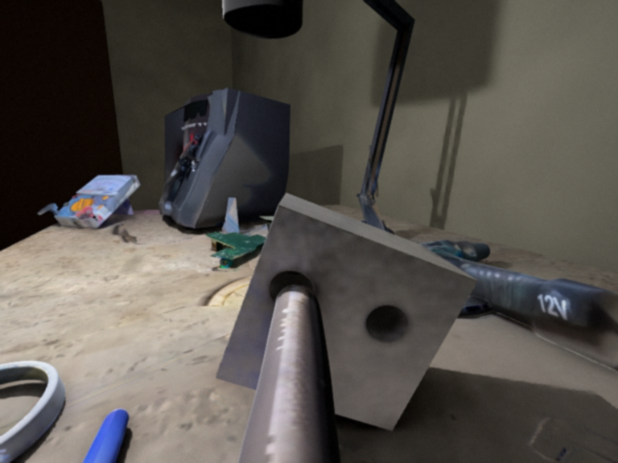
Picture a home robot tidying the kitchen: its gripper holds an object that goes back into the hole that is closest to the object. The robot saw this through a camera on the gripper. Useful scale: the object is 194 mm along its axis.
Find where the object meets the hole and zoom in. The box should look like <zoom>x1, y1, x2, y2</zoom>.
<zoom>140, 193, 410, 463</zoom>
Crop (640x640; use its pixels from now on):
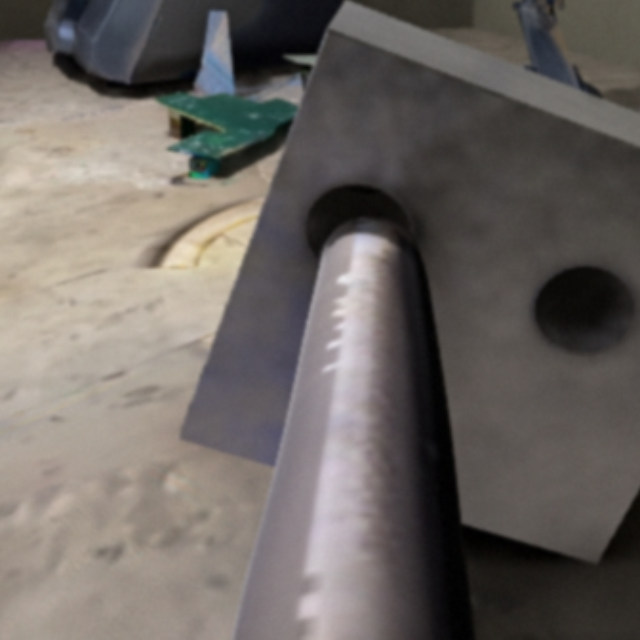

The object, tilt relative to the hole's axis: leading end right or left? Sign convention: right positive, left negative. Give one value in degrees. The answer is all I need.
-0.5

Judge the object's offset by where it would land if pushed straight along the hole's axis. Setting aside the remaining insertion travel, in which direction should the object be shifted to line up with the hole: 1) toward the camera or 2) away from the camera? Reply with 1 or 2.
1

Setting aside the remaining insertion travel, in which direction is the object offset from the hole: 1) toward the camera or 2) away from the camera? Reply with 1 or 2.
2

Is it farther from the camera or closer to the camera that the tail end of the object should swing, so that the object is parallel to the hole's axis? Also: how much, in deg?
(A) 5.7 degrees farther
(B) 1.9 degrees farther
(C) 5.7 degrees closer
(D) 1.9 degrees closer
A

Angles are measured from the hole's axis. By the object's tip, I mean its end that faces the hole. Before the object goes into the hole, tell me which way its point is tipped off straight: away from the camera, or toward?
Away

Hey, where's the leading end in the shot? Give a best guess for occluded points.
(372, 261)

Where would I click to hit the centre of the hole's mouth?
(357, 232)

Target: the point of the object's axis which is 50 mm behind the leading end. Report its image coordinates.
(369, 458)

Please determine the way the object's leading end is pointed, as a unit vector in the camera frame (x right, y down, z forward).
[-0.04, -0.13, 0.99]

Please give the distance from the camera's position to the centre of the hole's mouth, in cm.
11.6 cm

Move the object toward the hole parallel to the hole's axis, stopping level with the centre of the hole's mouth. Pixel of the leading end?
(372, 258)

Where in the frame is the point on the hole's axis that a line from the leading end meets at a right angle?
(357, 234)

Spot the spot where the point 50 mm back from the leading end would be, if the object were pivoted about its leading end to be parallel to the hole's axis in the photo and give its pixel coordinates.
(363, 499)
